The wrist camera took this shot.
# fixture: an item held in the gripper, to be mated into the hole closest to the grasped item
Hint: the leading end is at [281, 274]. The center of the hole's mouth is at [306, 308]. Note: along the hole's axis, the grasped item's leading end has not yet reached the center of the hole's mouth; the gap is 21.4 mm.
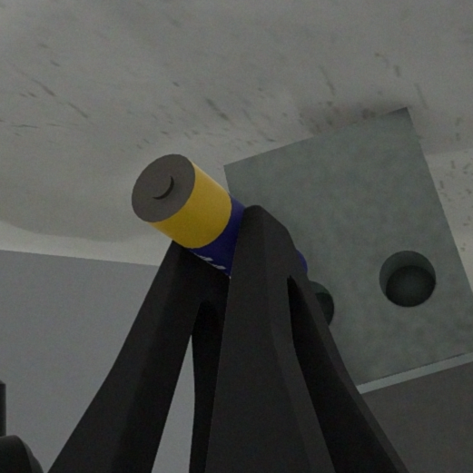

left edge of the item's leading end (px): [256, 277]
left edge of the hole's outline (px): [278, 309]
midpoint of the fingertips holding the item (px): [232, 226]
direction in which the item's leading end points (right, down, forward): [0.40, 0.47, 0.79]
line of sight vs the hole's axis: 14°
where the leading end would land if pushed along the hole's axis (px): [300, 289]
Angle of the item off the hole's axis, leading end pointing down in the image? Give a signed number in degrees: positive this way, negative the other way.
9
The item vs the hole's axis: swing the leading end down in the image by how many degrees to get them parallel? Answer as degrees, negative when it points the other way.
-9
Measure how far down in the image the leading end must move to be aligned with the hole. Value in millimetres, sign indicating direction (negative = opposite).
5.1
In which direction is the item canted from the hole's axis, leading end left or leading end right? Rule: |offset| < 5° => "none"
right
